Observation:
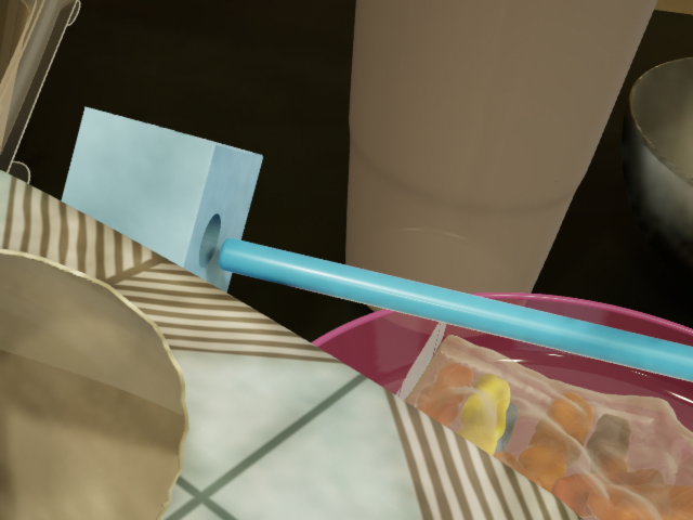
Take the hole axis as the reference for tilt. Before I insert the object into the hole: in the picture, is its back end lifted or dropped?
Lifted
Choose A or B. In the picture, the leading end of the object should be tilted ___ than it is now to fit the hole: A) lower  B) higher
B
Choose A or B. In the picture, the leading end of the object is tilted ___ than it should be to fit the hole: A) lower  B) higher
A
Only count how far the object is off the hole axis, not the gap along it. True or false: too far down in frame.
True
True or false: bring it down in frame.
False
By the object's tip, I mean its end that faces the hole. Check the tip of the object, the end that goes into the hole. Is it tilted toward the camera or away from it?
Toward the camera
